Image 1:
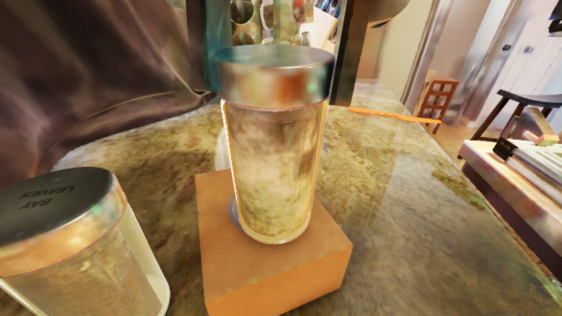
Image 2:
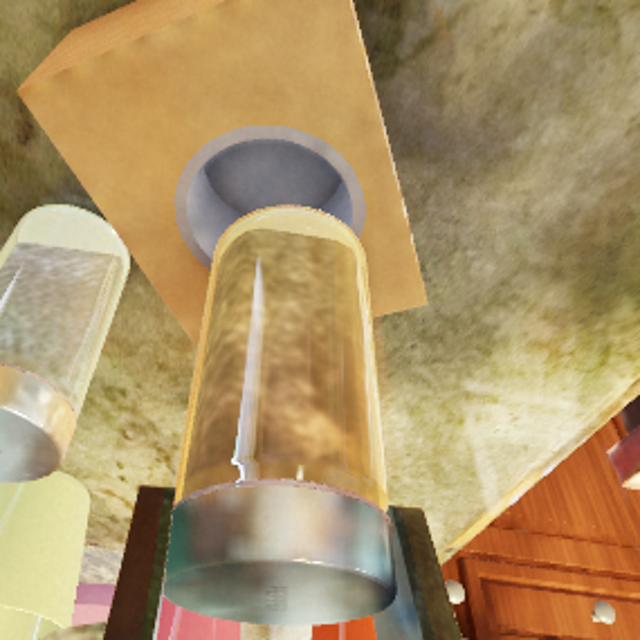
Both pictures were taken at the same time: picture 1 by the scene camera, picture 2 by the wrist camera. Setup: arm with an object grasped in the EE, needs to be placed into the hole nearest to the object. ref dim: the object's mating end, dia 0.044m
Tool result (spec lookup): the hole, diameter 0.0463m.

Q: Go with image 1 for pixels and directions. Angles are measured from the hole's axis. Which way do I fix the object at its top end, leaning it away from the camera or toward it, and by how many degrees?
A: Away from the camera, 5°
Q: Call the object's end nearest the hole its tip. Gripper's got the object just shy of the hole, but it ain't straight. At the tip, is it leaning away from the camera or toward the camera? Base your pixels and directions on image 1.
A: Away
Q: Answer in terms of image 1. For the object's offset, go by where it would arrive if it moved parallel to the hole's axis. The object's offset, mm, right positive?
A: 5.4 mm
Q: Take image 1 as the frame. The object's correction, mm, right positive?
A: -5.4 mm
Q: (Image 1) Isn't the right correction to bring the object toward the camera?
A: No
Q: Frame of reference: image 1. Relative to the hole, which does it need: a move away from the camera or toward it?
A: away
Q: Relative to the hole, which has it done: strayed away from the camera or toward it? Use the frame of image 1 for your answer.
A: toward
